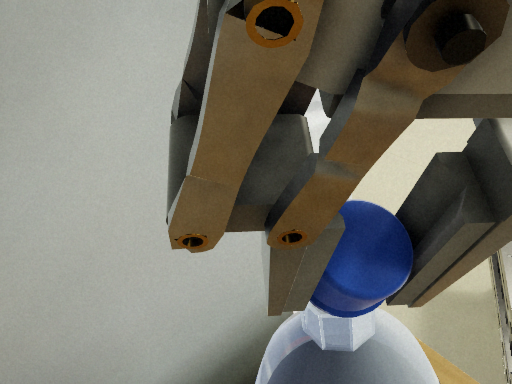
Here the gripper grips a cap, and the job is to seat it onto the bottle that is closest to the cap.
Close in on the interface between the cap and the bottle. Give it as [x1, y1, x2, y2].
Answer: [260, 170, 440, 350]
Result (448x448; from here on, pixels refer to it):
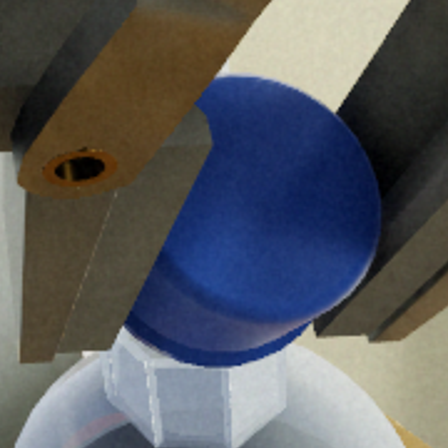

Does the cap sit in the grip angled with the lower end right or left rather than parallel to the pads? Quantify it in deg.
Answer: 0°

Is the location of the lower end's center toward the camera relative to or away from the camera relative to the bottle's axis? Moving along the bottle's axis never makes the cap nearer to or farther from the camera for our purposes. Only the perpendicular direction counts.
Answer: Away

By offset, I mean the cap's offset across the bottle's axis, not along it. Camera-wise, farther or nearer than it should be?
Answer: Farther

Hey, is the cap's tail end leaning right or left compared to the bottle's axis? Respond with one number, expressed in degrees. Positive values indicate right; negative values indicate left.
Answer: 16

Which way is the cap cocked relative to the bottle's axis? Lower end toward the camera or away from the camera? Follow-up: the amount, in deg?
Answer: Away, 27°

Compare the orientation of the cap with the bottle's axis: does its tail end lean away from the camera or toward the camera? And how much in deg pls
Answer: Toward, 27°
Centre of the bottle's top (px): (188, 289)
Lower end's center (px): (205, 238)
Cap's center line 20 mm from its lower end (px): (250, 195)
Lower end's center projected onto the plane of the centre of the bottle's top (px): (208, 282)
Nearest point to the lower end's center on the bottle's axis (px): (184, 245)
